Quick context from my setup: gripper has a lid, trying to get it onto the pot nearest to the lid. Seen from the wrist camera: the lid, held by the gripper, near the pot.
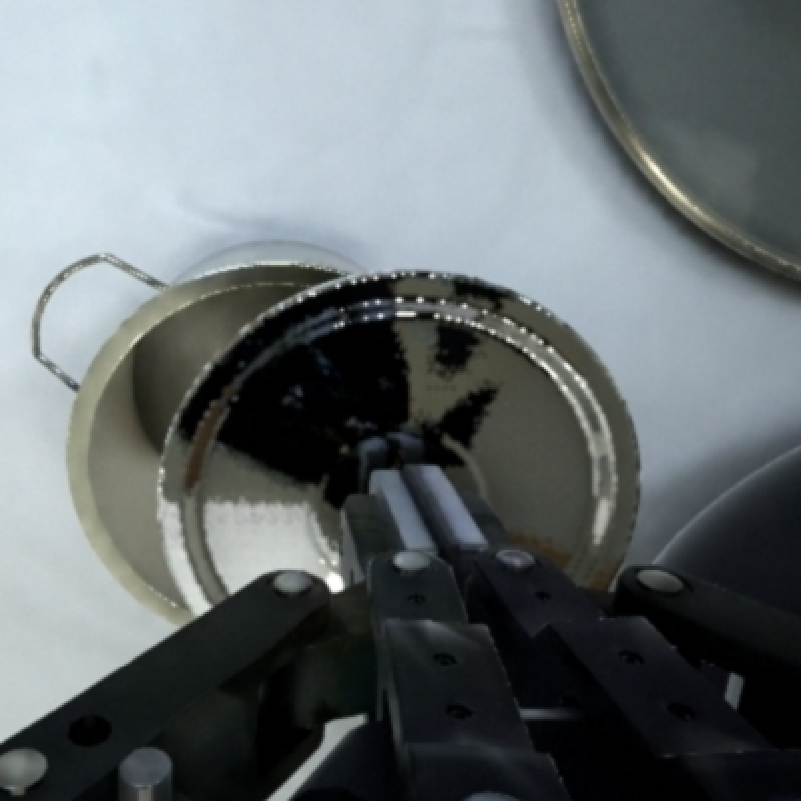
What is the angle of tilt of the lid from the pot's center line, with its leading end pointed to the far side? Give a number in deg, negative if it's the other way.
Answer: 1.2
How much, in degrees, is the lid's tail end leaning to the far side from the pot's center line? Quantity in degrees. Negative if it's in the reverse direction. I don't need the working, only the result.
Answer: -1.2
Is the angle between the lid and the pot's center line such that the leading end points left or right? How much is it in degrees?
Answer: Left, 3.1°
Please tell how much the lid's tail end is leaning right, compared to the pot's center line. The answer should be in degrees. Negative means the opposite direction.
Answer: 3.1
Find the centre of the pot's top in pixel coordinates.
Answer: (273, 473)
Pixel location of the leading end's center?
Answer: (393, 504)
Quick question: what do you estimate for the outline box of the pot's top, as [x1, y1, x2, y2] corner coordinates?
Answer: [66, 260, 491, 651]
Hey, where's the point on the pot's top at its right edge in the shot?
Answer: (493, 443)
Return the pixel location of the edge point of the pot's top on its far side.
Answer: (304, 651)
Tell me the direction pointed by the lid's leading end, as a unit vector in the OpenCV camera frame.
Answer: [0.04, -0.31, 0.95]
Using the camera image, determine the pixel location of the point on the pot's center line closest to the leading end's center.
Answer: (273, 503)
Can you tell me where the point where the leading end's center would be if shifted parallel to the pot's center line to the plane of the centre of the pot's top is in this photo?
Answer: (384, 474)
